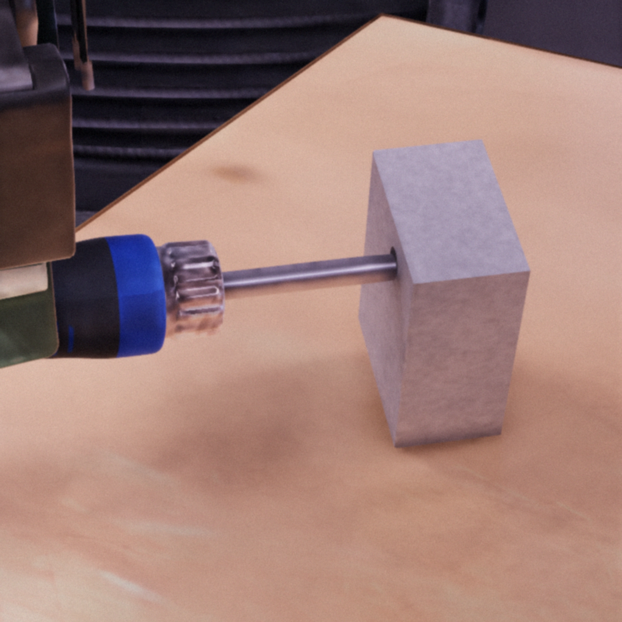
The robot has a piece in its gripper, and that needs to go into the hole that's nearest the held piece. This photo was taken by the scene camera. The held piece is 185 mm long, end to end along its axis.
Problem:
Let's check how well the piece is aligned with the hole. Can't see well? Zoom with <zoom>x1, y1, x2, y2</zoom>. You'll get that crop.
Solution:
<zoom>290, 170, 420, 300</zoom>
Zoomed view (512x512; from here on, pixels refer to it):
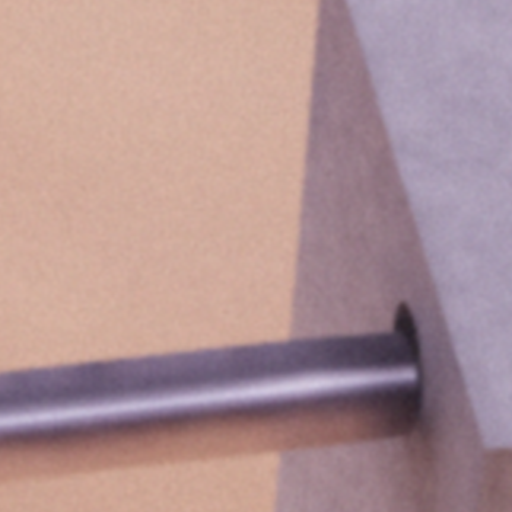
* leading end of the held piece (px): [402, 383]
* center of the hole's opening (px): [408, 361]
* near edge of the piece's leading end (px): [418, 382]
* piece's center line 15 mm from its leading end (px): [207, 403]
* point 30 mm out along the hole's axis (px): [8, 406]
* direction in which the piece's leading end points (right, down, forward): [0.96, -0.10, 0.26]
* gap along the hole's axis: 0.7 mm
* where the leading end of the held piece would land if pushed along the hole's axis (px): [412, 382]
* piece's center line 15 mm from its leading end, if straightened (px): [203, 406]

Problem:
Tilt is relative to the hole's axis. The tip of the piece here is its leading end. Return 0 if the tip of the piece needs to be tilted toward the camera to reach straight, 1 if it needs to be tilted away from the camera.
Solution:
0

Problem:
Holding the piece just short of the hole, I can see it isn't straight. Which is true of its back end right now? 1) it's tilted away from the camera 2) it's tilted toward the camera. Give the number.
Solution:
2
